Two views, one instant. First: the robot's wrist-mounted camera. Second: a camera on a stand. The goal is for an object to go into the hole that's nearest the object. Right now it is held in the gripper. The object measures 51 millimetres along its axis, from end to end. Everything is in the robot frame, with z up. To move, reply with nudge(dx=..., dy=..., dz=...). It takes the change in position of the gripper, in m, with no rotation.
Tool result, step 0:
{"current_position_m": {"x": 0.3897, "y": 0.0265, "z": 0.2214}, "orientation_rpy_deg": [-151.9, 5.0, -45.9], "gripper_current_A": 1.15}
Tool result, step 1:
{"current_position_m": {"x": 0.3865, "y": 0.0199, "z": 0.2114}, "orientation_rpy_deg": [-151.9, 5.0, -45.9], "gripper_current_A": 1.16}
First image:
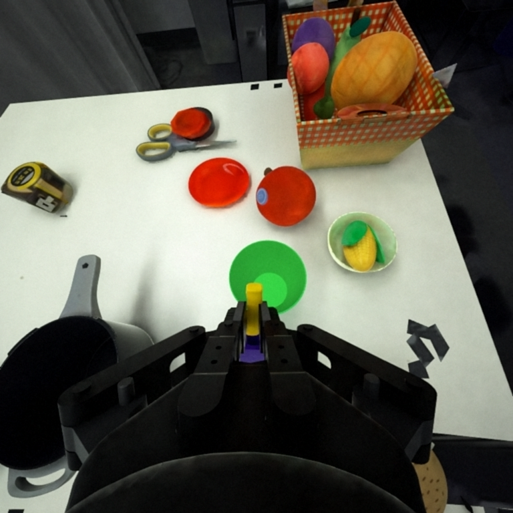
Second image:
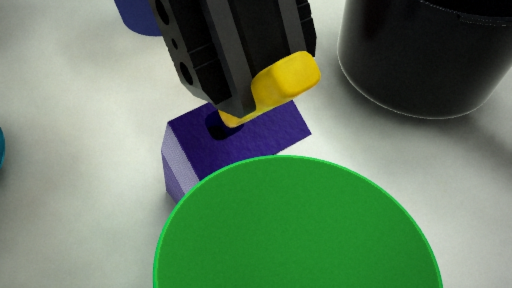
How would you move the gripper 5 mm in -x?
nudge(dx=-0.0050, dy=0.0000, dz=0.0000)
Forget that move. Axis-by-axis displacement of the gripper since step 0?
{"x": -0.0032, "y": -0.0066, "z": -0.0100}
